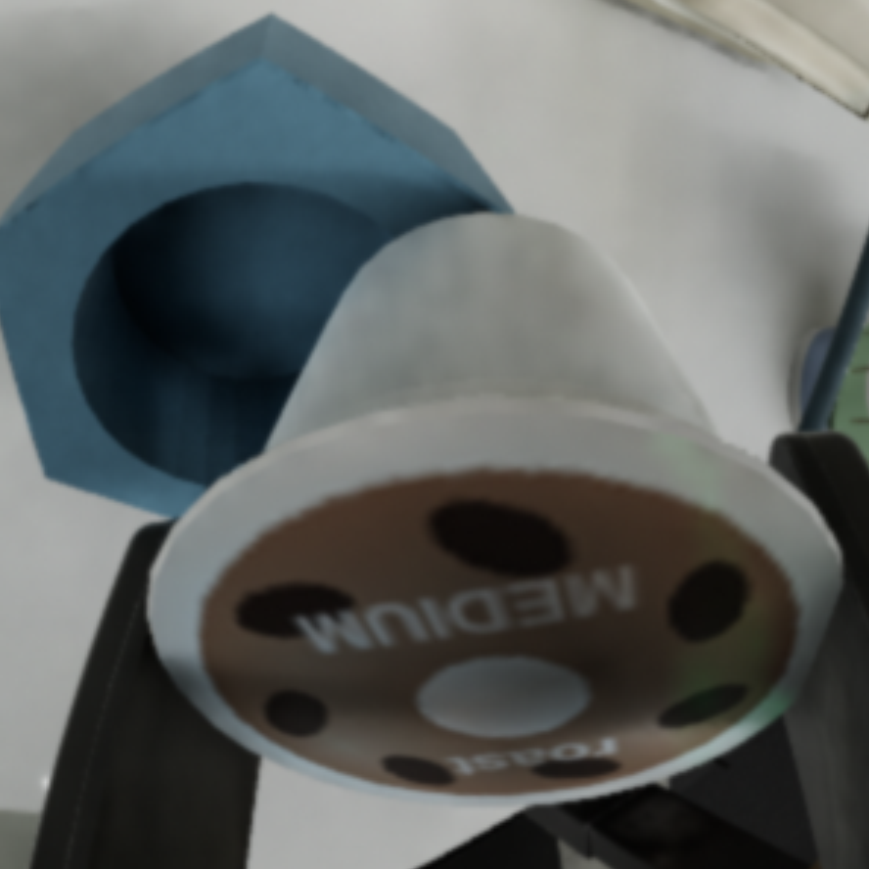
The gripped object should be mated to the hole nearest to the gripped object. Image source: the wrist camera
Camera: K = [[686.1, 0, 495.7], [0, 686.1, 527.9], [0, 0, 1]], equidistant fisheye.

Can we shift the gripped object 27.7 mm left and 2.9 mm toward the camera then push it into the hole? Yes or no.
No. Tilt the gripped object's back end 13° right and 4° away from the camera, pivoting on its leading end. Then make that move, and slide it straight in.
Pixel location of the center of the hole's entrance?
(252, 358)
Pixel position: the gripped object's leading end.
(489, 353)
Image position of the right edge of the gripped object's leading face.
(644, 346)
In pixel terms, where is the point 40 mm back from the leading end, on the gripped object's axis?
(499, 645)
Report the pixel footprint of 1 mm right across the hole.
8.1
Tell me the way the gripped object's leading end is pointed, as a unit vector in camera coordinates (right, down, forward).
[-0.02, -0.74, 0.68]
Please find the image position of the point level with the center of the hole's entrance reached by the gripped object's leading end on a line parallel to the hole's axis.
(478, 327)
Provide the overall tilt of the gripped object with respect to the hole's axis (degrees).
14°
